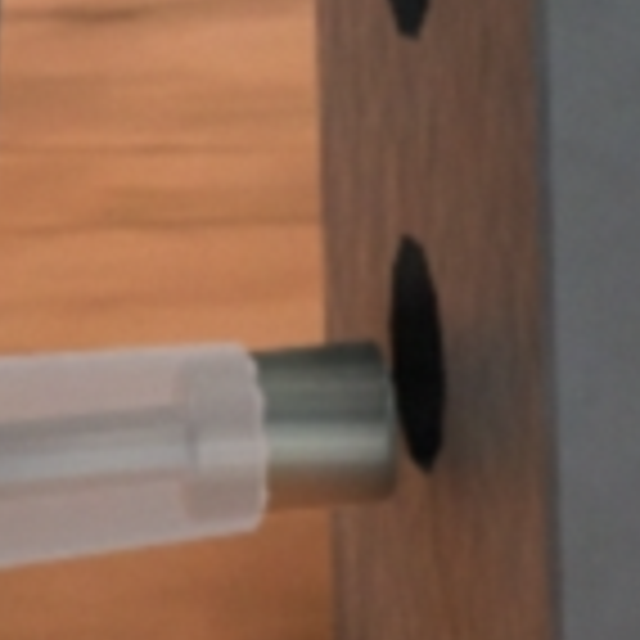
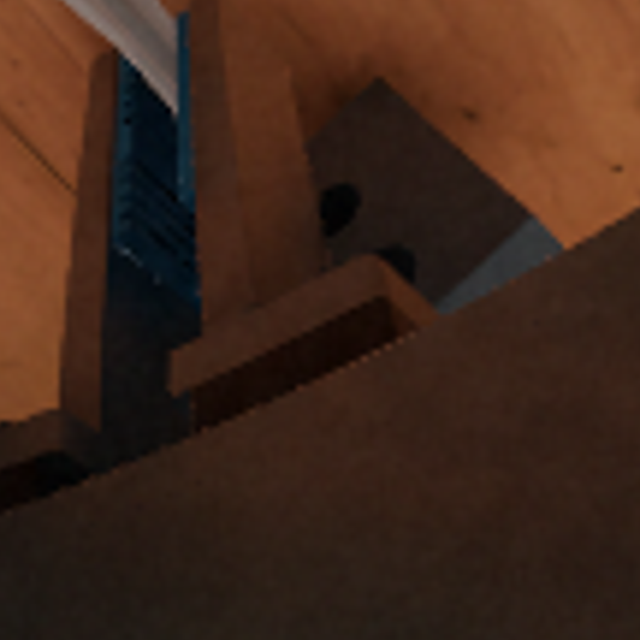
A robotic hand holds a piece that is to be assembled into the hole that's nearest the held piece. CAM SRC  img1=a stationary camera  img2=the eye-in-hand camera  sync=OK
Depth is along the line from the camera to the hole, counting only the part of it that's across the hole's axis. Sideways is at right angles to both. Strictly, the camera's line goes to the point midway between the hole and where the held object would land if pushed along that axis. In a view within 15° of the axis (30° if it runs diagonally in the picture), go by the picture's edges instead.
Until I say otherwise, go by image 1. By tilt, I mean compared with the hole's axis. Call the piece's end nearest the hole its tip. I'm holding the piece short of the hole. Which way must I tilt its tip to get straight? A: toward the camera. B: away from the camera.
B
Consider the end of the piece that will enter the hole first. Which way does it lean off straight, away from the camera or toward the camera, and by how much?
Toward the camera, 2.4°
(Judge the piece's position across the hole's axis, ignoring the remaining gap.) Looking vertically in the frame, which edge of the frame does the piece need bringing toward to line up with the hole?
The top edge
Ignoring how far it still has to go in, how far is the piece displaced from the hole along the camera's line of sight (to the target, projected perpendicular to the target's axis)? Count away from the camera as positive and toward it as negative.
-3 mm
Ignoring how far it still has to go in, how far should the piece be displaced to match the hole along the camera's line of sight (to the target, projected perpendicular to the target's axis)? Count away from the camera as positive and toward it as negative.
+3 mm
